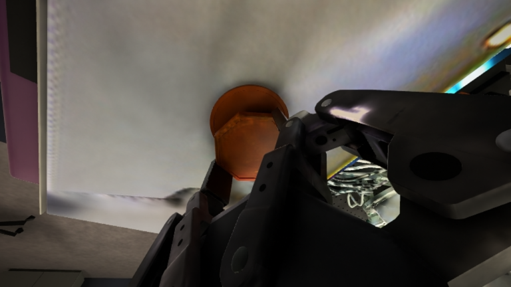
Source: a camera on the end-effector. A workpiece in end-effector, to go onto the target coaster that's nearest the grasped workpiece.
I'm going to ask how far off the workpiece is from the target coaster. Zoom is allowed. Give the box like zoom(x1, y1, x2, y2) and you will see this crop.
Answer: zoom(140, 60, 320, 240)
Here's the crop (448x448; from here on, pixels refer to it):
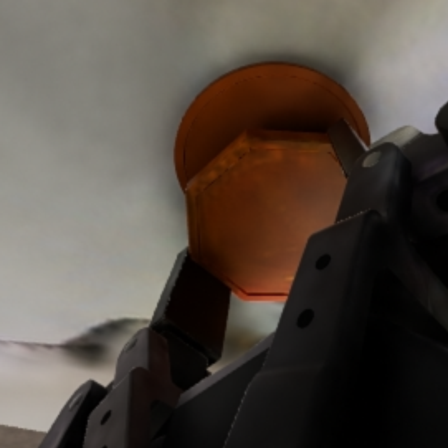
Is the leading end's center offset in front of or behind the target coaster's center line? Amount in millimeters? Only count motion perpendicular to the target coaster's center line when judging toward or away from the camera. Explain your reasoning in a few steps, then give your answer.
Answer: Leading end at [282, 219], target coaster at [274, 165]
Gap along the axis ≈ 8.3 mm
Pushed straight on, it lands at [280, 205]
Its miss has a component of 40.9 px away from the viewer
Scale that way ≈ 2.4 px/mm
Offset = 40.9 / 2.4 = 17.0 mm
Final answer: behind, 17.0 mm
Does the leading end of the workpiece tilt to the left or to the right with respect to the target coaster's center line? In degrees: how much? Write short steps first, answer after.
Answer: Leading end at [282, 219]
10 mm back along its center line: [284, 236]
If it were straight, that would be at [285, 238]
The difference has a component of 0.0 px to the right
At about 3.07 px/mm, that's 0.0 / 3.07 = 0.0 mm
Its rear end leans asin(0.0 / 10) = 0° that way
Final answer: 0°
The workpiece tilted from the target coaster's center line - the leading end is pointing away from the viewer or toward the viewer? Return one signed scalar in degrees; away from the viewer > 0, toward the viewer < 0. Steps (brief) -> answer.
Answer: Leading end at [282, 219]
10 mm back along its center line: [284, 236]
If it were straight, that would be at [285, 238]
The difference has a component of 2.2 px toward the viewer
At about 2.34 px/mm, that's 2.2 / 2.34 = 0.9 mm
Its rear end leans asin(0.9 / 10) = 5° that way, so its leading end points away from the viewer
Final answer: 5
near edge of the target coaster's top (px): [260, 62]
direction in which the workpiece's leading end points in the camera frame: [-0.08, -0.50, 0.86]
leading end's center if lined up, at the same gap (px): [276, 178]
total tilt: 5°
